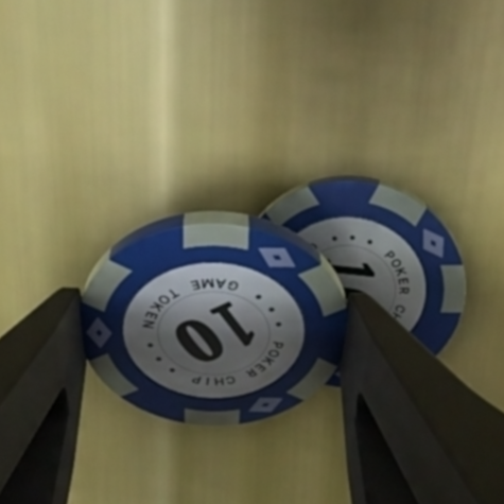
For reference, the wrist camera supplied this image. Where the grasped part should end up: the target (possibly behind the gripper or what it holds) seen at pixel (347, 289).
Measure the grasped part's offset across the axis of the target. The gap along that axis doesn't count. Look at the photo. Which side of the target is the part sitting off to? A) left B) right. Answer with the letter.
A
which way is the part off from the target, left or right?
left
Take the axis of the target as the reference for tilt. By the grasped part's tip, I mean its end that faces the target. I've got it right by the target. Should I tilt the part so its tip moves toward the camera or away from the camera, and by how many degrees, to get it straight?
Tip away from the camera, 12°
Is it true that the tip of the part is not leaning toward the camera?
No
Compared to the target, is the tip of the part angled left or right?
Left.
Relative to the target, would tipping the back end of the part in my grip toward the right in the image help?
No
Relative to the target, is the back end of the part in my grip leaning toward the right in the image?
Yes
